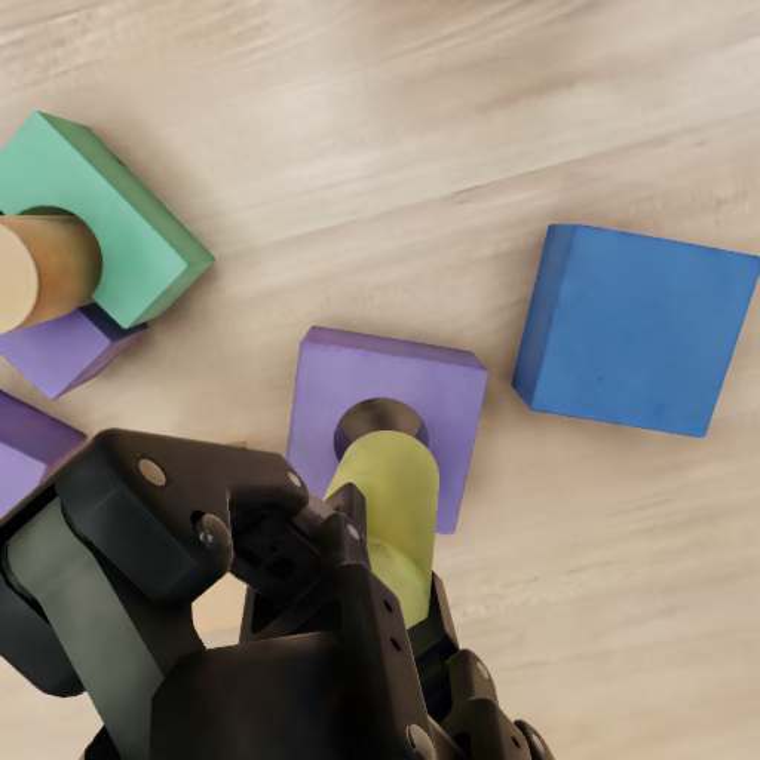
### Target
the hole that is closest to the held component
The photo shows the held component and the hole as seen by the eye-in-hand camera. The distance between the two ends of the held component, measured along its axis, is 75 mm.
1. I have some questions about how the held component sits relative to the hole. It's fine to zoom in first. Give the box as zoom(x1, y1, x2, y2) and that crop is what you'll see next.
zoom(310, 360, 560, 610)
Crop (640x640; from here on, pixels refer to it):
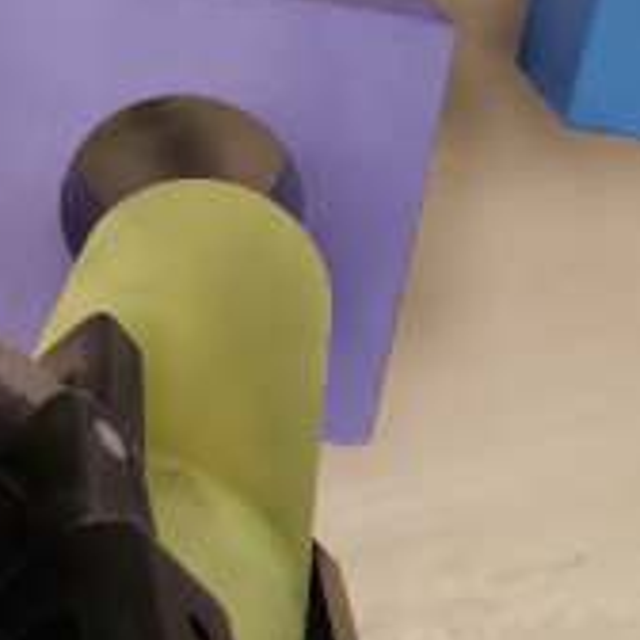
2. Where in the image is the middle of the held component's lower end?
(202, 296)
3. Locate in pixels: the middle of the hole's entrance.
(182, 211)
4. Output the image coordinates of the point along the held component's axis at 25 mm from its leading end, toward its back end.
(181, 378)
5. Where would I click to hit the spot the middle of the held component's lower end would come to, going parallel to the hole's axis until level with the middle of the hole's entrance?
(201, 245)
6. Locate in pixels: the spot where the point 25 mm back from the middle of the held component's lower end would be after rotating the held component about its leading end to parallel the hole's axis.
(204, 375)
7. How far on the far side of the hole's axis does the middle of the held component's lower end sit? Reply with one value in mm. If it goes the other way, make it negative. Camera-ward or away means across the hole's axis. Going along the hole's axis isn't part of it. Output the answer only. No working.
+5.9
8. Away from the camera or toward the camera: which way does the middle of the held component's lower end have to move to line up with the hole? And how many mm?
5.9 mm toward
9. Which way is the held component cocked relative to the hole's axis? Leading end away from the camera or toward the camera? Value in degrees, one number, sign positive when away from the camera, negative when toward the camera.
-1
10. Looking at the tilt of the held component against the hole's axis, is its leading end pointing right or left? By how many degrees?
7° right
